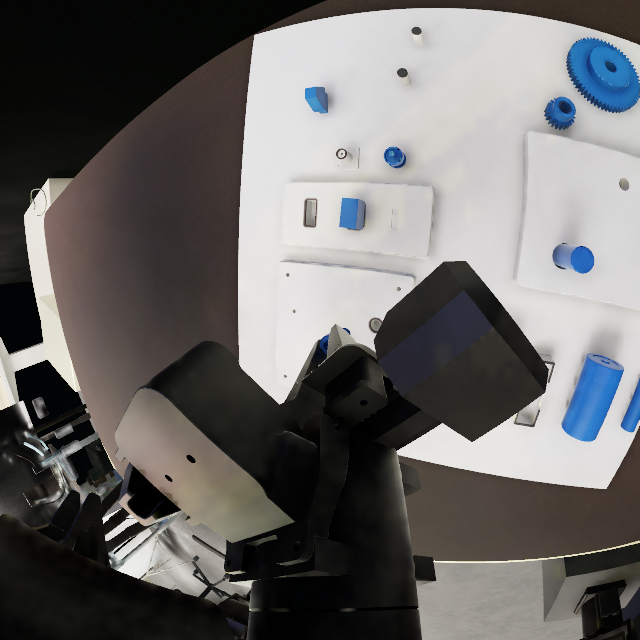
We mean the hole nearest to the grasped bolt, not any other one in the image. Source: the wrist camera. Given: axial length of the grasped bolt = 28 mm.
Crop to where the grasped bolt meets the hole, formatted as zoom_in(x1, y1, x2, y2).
zoom_in(310, 260, 410, 360)
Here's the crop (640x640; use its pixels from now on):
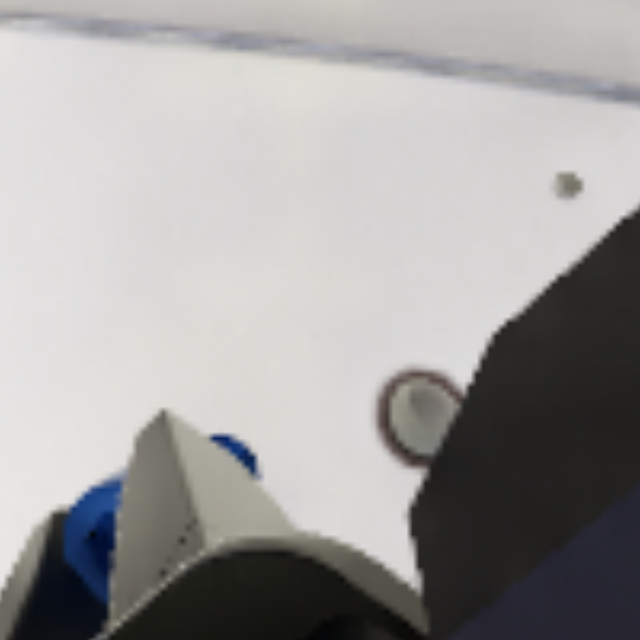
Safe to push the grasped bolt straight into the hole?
No. Shift the grasped bolt 14 mm to the right and 1 mm toward the bottom of the picture. Then guide it straight in.
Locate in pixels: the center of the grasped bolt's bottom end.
(225, 468)
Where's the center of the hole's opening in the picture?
(424, 419)
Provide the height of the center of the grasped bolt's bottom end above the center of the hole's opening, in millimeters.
30 mm
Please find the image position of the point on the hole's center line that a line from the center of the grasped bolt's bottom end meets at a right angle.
(351, 494)
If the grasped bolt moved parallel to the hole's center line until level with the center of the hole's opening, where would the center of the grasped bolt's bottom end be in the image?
(310, 398)
